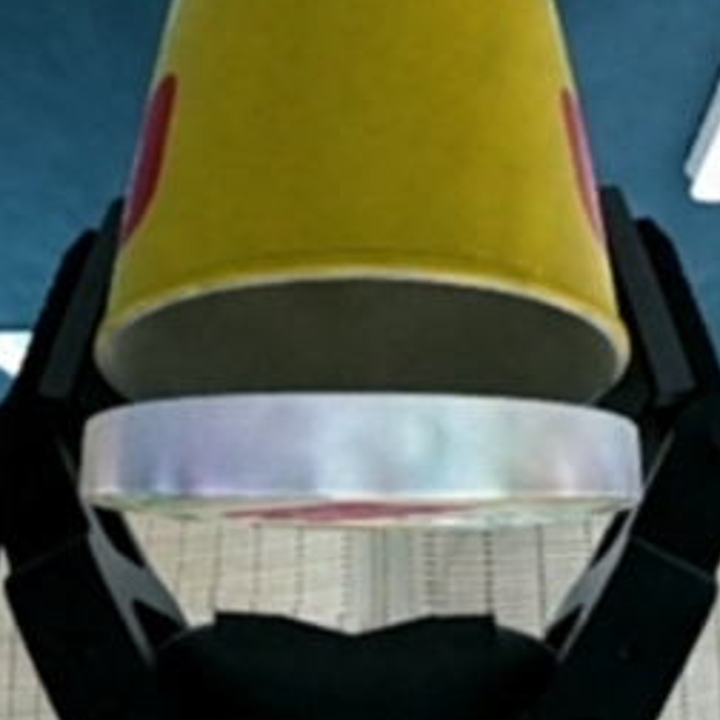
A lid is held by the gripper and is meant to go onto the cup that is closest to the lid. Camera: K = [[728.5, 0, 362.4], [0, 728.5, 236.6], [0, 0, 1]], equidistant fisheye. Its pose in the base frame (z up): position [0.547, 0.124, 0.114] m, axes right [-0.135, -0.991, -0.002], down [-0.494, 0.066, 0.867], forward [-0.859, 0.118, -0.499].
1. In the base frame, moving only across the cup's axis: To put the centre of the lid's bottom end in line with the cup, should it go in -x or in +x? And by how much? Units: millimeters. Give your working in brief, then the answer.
Move right ≈ 0.1 mm, along [-0.14, -0.99, 0.00]
Move away from the camera ≈ -5.6 mm, along [-0.99, 0.14, 0.00]
x: 0.1 × -0.14 + -5.6 × -0.99 = 5.5 mm
Answer: +x, 5.5 mm

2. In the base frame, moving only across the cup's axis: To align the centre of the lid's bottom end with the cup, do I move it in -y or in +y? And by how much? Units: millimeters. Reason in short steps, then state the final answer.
Move right ≈ 0.1 mm, along [-0.14, -0.99, 0.00]
Move away from the camera ≈ -5.6 mm, along [-0.99, 0.14, 0.00]
y: 0.1 × -0.99 + -5.6 × 0.14 = -0.9 mm
Answer: -y, 0.9 mm

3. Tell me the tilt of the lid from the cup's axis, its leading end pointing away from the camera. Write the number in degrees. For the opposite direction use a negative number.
-5

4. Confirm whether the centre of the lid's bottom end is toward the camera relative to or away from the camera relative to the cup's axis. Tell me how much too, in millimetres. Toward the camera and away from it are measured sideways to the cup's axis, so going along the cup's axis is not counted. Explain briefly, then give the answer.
Leading end at (361, 452), cup at (361, 391)
Gap along the axis ≈ 6.7 mm
Pushed straight on, it lands at (361, 404)
Its miss has a component of 12.7 px away from the camera
Scale that way ≈ 2.26 px/mm
Offset = 12.7 / 2.26 = 5.6 mm
Answer: away, 5.6 mm

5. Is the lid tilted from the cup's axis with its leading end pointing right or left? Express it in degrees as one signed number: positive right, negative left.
0

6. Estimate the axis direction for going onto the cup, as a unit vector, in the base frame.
[0.00, 0.00, -1.00]

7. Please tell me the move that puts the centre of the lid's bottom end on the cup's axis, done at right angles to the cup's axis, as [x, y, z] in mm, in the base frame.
[5.6, -0.8, 0.0]

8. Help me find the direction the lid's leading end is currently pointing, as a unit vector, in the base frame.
[0.08, -0.02, -1.00]
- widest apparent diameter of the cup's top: 536 px
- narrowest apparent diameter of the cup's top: 176 px
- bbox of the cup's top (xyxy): [94, 273, 630, 450]
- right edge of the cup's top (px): (617, 386)
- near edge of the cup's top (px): (362, 269)
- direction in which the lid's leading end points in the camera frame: [0.01, -0.90, 0.43]
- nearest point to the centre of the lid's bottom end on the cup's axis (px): (361, 442)
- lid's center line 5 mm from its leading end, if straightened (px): (361, 489)
